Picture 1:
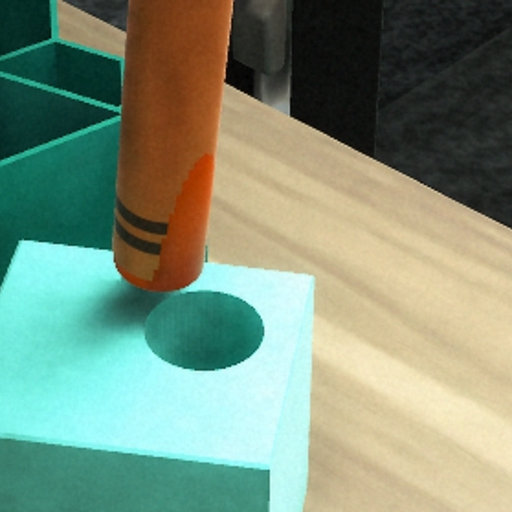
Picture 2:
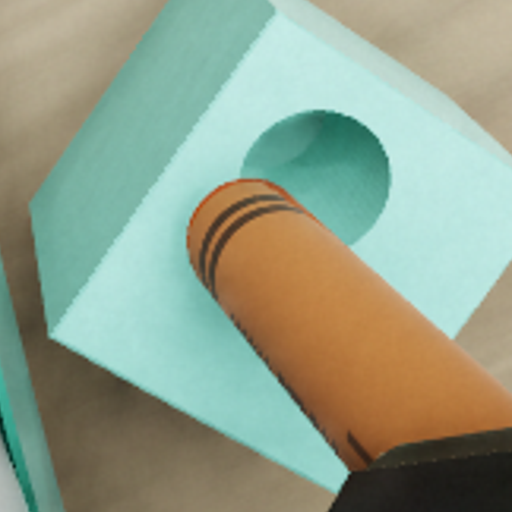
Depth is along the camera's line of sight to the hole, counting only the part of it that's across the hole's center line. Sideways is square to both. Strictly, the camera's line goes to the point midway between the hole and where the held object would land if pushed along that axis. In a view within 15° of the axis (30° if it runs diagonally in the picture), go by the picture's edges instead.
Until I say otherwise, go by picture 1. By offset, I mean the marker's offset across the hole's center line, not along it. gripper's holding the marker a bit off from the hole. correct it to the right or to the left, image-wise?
to the right
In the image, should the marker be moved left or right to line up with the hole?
Right
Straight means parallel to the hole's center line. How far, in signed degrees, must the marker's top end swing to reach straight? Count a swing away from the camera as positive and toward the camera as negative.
+4°
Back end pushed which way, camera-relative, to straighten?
Away from the camera.
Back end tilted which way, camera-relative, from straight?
Toward the camera.
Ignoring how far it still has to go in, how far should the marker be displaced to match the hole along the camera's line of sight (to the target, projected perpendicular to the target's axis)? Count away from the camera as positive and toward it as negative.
-8.0 mm
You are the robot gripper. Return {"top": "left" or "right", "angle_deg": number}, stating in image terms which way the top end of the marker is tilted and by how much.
{"top": "right", "angle_deg": 5}
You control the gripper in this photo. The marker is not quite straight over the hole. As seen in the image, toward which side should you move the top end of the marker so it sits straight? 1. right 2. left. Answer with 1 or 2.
2
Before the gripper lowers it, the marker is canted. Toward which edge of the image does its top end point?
Right
